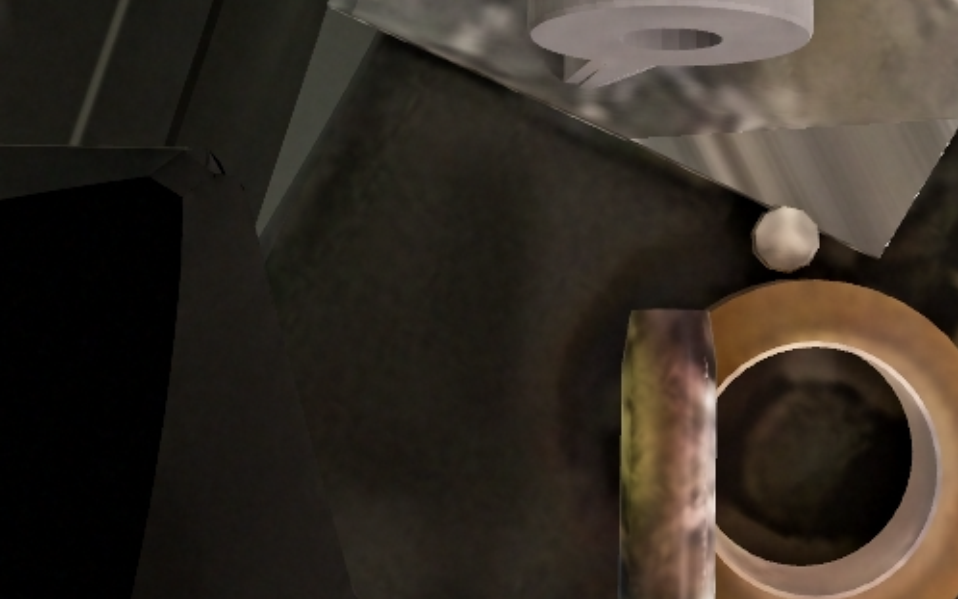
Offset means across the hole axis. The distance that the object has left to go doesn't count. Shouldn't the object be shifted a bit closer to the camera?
Yes
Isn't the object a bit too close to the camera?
No
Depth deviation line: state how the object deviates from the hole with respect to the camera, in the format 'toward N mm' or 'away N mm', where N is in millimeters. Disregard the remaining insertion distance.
away 2.7 mm
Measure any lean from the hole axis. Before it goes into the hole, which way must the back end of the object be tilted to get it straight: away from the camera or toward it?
The back end must be tilted 5° away from the camera.
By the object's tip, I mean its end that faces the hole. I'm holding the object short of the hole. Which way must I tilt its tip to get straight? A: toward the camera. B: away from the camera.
A
